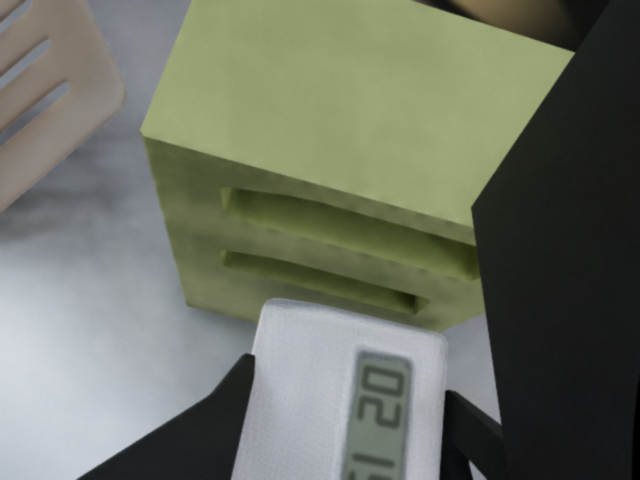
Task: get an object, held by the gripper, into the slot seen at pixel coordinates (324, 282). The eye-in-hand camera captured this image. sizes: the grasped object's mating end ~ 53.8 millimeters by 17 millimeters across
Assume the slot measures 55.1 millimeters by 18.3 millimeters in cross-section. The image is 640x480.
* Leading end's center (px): (355, 319)
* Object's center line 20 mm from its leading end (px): (345, 390)
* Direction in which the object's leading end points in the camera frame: [0.17, -0.88, 0.43]
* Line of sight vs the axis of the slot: 73°
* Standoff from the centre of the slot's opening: 3.5 mm
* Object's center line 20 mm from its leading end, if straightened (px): (342, 390)
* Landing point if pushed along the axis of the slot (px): (357, 308)
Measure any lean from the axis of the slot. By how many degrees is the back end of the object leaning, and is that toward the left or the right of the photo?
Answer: 2°, toward the right.
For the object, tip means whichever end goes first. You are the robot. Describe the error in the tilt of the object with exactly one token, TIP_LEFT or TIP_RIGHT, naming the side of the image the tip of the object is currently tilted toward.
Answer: TIP_LEFT
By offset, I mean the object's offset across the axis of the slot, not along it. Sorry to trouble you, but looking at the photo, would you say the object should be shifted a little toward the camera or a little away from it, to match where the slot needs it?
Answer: toward
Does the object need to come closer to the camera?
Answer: Yes.
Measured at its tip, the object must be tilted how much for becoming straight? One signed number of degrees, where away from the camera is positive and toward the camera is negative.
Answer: -4°
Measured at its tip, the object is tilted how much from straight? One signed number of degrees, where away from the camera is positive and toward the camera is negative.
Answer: +4°
